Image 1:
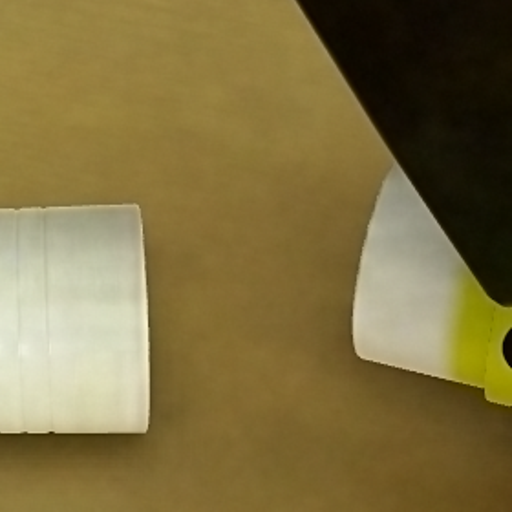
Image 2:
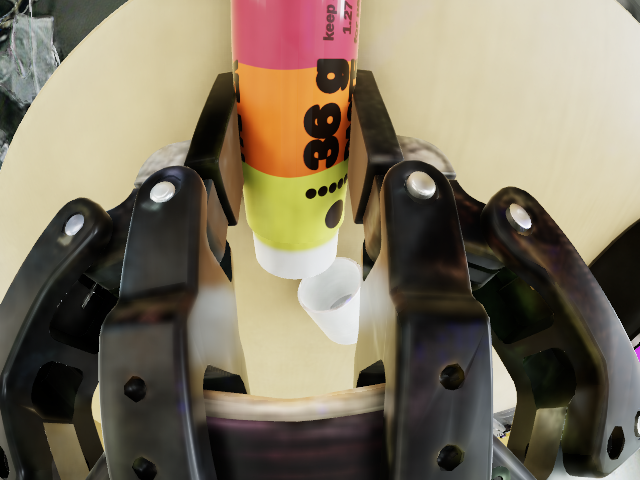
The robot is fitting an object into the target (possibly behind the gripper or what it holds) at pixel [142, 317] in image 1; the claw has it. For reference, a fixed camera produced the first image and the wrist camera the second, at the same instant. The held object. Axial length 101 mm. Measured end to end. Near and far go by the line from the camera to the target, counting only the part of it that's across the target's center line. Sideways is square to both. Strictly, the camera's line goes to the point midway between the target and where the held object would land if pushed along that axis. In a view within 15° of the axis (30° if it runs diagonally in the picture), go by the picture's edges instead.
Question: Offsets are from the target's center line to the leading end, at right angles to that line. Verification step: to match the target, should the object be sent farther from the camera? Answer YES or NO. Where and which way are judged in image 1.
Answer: YES
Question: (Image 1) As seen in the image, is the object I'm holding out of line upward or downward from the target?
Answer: upward
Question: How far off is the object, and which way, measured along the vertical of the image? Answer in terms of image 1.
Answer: 7 mm toward the top
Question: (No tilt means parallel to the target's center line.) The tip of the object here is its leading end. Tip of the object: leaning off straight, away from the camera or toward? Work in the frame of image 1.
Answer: Away
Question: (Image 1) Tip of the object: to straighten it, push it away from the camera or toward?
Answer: Toward
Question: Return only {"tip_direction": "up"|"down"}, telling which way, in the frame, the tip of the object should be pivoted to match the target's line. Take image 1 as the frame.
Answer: {"tip_direction": "down"}
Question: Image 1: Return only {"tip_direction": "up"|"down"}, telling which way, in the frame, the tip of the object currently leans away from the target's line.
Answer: {"tip_direction": "up"}
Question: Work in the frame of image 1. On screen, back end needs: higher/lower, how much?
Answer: Higher, 14°
